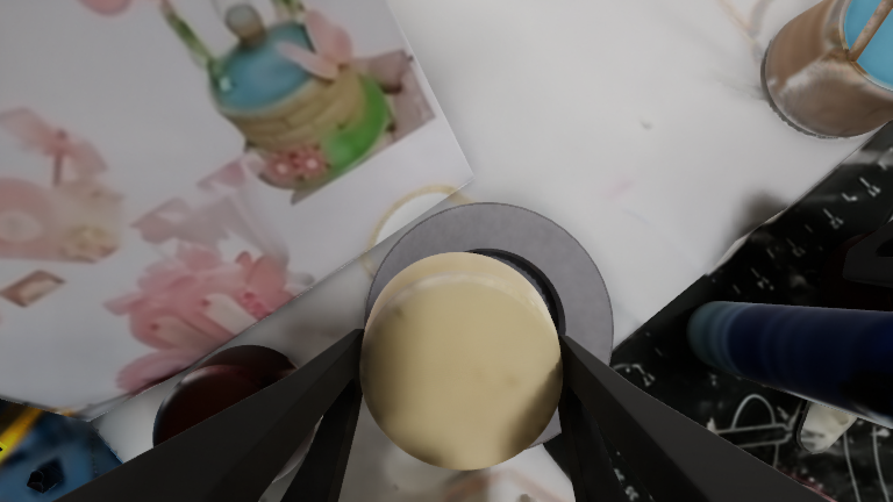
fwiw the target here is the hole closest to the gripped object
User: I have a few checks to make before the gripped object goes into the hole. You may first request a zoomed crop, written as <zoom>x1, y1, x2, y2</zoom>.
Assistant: <zoom>240, 122, 620, 502</zoom>
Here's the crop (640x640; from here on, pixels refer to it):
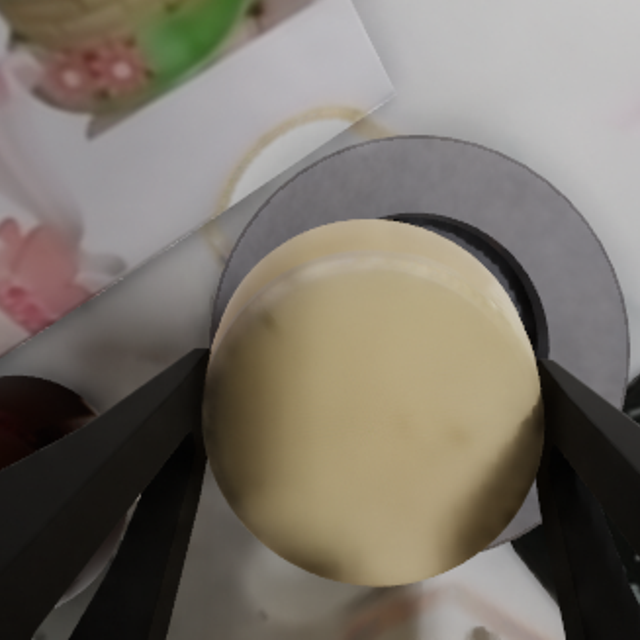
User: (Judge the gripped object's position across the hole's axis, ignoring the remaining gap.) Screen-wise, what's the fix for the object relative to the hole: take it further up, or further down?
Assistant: Take it further up on the screen.
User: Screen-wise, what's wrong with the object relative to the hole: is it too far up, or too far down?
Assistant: It's too far down on the screen.
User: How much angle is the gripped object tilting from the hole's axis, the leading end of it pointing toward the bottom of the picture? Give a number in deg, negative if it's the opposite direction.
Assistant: -9
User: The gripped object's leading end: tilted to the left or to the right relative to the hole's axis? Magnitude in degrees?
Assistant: 0°
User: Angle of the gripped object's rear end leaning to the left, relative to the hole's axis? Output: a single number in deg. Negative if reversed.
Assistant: 0
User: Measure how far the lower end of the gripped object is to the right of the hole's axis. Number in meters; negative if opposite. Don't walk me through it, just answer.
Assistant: -0.0121
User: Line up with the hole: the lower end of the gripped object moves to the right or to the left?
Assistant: Right
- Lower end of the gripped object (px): (370,375)
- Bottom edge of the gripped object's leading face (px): (371,530)
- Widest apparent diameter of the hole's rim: 265 px
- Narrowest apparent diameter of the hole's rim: 256 px
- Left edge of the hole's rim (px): (287,339)
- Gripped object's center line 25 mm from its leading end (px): (369,420)
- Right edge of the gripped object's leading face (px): (531,376)
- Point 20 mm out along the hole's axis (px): (423,347)
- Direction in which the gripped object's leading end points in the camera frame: [0.04, -0.05, 1.00]
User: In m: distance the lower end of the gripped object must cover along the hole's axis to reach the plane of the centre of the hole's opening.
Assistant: Unclear from nearly end-on: roughly 0.0290 to 0.0470 m. A look from the side would settle it.
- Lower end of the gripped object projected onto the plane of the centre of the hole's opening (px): (370,356)
